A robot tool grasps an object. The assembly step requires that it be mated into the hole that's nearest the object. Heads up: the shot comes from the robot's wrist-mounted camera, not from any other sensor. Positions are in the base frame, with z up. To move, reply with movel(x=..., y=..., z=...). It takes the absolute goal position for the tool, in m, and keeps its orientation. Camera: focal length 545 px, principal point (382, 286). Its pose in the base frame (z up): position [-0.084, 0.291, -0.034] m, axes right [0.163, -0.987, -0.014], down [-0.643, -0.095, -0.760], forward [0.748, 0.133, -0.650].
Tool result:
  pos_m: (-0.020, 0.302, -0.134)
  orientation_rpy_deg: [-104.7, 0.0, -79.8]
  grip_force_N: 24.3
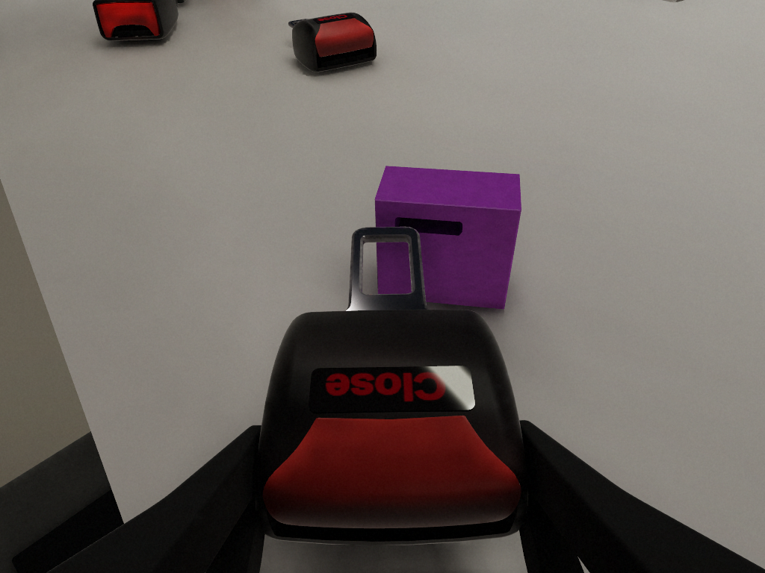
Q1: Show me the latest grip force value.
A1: 24.3 N

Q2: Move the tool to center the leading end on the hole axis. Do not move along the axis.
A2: movel(x=-0.020, y=0.291, z=-0.144)
